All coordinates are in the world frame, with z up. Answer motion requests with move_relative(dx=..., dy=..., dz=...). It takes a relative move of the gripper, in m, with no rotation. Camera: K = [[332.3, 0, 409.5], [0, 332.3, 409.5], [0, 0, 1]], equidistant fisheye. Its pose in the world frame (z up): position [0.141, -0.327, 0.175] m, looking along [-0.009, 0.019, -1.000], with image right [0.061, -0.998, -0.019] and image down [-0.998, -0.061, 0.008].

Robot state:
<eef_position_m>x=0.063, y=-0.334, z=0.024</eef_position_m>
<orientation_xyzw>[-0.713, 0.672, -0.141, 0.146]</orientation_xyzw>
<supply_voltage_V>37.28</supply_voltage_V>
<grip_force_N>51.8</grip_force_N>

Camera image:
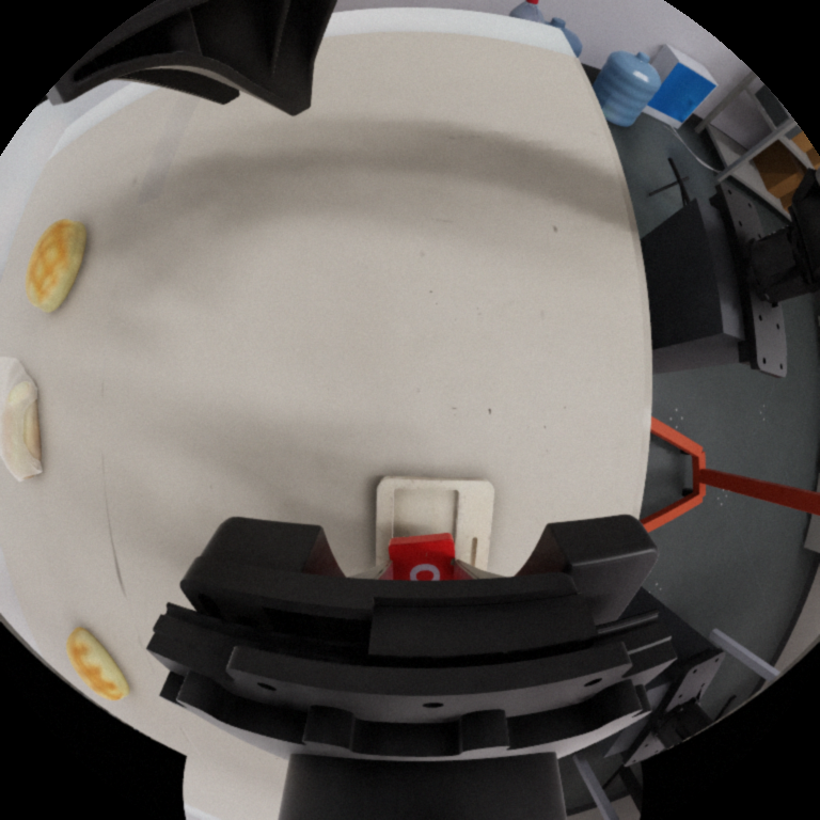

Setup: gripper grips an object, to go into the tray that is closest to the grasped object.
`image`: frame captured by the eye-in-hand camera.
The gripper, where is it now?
x=0.063, y=-0.334, z=0.024

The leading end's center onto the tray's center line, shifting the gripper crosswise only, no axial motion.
move_relative(dx=0.003, dy=0.000, dz=0.000)

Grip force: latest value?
51.8 N

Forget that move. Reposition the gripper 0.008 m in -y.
move_relative(dx=0.000, dy=-0.008, dz=0.000)
